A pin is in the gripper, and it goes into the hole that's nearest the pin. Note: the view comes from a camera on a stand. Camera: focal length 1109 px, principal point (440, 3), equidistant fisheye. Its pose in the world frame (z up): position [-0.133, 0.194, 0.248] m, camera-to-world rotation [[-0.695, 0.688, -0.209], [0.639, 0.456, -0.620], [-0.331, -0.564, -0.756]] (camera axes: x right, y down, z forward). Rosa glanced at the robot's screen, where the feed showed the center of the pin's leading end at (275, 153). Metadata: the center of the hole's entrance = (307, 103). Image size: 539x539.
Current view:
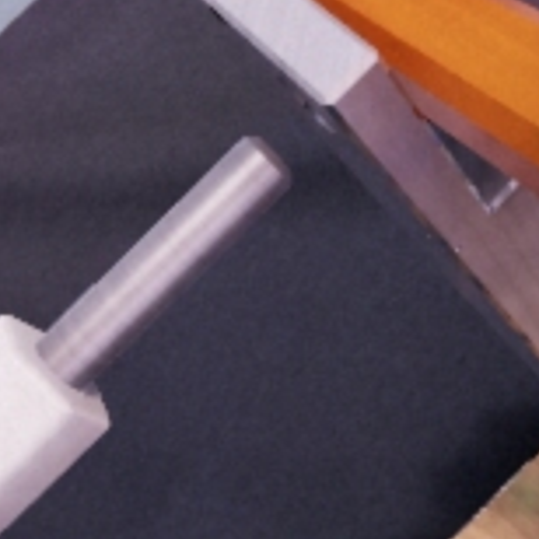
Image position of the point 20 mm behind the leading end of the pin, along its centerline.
(119, 307)
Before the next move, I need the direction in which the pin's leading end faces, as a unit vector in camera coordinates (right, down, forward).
[0.69, -0.69, 0.21]
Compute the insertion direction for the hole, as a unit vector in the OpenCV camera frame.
[0.69, -0.69, 0.21]
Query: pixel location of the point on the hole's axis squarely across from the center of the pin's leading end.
(266, 144)
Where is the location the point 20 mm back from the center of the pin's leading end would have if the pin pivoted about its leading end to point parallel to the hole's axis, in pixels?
(119, 308)
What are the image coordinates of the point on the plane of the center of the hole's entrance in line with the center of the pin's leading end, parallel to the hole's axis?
(315, 114)
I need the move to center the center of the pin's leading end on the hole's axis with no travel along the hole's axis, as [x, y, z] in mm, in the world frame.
[0.0, 0.7, 2.6]
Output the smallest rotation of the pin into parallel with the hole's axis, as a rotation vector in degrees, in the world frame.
[0, 0, 0]
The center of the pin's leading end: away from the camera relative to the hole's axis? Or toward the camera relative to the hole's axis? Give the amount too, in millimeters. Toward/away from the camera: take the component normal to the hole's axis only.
Unclear from this view: probably between 1 mm toward and 20 mm away. I'd look again from closer, or from another side.
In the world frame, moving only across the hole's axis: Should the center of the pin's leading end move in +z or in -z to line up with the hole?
+z
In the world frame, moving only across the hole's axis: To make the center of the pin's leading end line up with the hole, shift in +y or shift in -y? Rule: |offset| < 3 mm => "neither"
neither
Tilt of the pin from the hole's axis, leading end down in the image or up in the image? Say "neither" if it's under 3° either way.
neither
